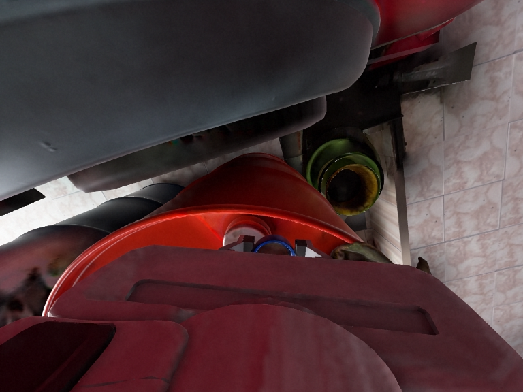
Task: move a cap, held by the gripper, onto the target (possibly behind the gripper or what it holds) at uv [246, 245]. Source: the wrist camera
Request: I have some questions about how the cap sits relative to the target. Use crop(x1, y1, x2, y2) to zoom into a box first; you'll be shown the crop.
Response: crop(190, 160, 350, 320)
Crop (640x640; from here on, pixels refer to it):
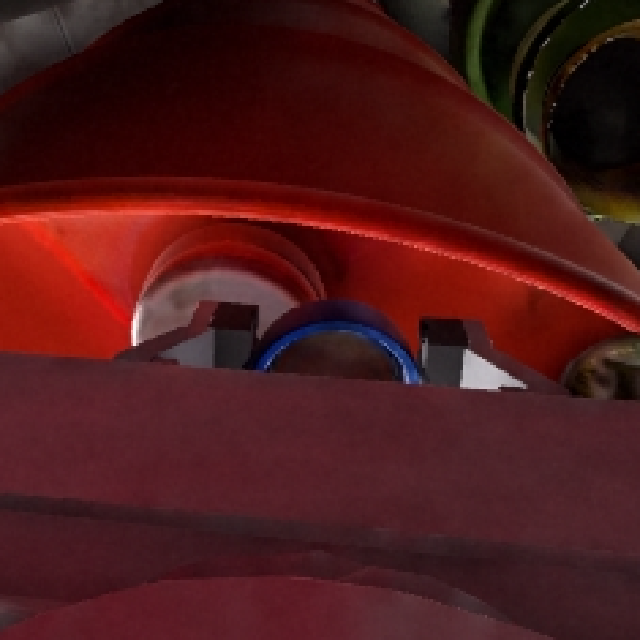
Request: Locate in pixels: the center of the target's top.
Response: x=227, y=341
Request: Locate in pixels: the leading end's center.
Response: x=332, y=367
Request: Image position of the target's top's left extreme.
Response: x=131, y=337
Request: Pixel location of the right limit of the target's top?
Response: x=324, y=345
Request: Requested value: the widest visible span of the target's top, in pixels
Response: 192 px
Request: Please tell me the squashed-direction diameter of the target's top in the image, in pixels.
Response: 167 px
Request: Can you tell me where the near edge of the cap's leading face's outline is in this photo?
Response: x=337, y=296
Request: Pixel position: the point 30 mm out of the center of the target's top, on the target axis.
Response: x=216, y=411
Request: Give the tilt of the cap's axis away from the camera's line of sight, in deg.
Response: 34.3 degrees
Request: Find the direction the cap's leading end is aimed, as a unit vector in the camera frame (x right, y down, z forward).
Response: [0.01, -0.30, 0.96]
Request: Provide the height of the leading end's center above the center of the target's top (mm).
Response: 20.1 mm
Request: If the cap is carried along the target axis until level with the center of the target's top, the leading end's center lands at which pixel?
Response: x=329, y=324
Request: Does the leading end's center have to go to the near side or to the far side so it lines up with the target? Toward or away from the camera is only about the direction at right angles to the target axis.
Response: Far side
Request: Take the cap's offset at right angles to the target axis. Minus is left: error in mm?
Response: 27.9 mm
